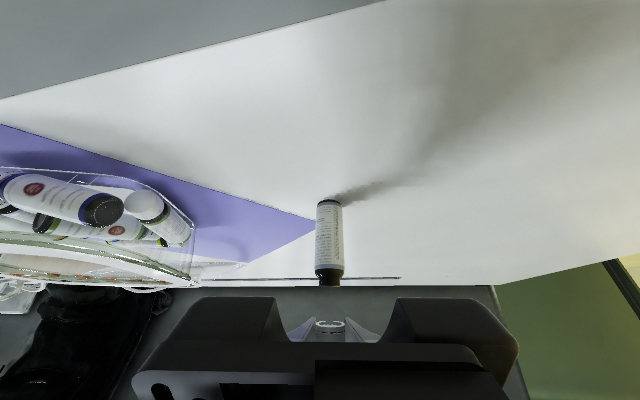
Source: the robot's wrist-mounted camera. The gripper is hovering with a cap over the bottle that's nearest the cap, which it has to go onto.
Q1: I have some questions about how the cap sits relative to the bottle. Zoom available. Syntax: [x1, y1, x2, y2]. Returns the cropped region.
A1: [280, 250, 390, 360]
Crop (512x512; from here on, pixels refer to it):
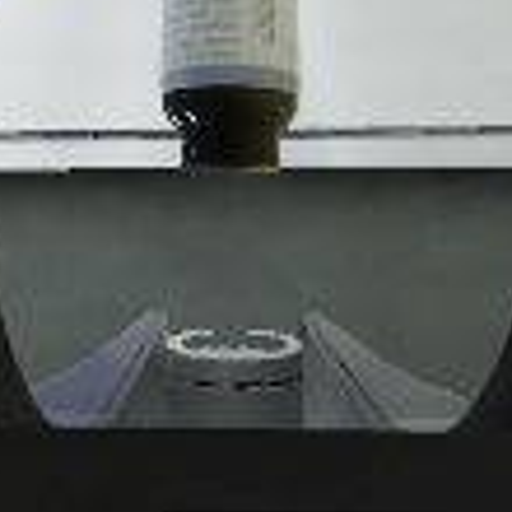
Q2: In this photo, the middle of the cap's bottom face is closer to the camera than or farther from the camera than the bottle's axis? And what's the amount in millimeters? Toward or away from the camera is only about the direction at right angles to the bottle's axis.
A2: Unclear from this view: probably between 11.0 mm closer and 15.0 mm farther. A closer look or another angle would help.
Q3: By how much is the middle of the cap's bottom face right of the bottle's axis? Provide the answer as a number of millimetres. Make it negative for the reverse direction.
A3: 0.4
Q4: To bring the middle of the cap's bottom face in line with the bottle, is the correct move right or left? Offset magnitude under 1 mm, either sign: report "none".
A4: none
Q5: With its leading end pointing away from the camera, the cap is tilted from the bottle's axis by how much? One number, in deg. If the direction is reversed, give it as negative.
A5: -9
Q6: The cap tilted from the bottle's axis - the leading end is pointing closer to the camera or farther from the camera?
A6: Closer
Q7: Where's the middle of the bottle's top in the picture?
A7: [230, 167]
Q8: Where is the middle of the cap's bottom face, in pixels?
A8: [234, 342]
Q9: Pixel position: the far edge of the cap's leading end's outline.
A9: [233, 328]
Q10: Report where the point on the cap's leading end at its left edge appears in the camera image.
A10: [164, 341]
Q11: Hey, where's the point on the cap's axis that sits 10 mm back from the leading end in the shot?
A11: [234, 420]
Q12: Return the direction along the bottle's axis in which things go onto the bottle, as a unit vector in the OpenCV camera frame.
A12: [0.02, -0.87, 0.49]
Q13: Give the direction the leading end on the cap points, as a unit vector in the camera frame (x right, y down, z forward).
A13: [0.01, -0.93, 0.36]
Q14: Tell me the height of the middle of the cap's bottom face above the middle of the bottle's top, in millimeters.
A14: 24.4 mm
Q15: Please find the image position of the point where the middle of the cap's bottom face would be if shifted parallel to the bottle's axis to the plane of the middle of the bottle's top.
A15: [233, 169]
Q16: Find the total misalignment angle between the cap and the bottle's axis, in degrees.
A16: 9°
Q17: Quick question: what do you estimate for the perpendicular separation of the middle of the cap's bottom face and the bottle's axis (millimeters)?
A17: 2.6 mm
